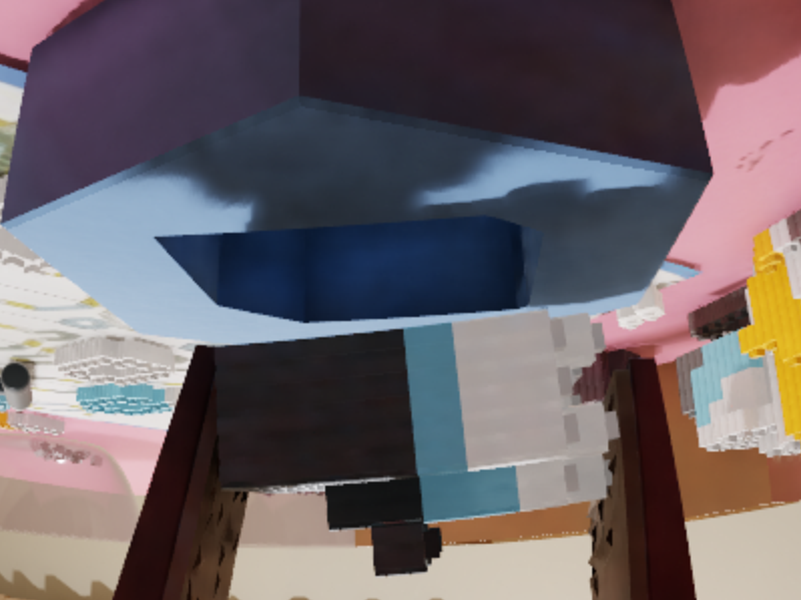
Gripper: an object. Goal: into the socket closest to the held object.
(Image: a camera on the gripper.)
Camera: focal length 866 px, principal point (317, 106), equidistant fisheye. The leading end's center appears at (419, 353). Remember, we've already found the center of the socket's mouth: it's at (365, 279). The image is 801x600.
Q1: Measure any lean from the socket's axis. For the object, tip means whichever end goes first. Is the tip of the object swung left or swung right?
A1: It's swung left.

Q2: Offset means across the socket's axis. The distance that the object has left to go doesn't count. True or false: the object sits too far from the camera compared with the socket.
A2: True

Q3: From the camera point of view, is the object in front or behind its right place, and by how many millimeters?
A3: Behind, 2 mm

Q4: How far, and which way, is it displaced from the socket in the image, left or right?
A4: 7 mm right

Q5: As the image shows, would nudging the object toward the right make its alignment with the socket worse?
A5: Yes

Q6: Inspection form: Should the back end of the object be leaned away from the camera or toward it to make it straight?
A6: The back end should be leaned 3° toward the camera.

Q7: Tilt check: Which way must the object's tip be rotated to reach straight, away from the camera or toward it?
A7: The tip must be rotated 3° away from the camera.

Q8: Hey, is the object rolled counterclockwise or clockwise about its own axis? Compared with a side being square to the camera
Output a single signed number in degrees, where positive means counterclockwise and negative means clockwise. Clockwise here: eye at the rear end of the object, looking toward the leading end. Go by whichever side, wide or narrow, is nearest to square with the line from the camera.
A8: +2

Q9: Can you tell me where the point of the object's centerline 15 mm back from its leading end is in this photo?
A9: (429, 461)

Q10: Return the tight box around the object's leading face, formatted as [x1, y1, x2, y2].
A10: [223, 307, 599, 382]

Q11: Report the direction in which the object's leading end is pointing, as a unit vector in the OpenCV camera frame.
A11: [-0.07, -0.89, 0.45]

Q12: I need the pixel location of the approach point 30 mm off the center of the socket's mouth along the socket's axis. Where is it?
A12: (369, 494)

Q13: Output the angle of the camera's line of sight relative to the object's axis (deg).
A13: 80

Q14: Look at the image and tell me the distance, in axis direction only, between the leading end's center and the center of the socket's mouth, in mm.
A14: 10

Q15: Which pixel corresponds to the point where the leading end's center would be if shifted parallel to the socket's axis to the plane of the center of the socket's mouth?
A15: (415, 282)

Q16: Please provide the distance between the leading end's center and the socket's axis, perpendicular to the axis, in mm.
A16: 7
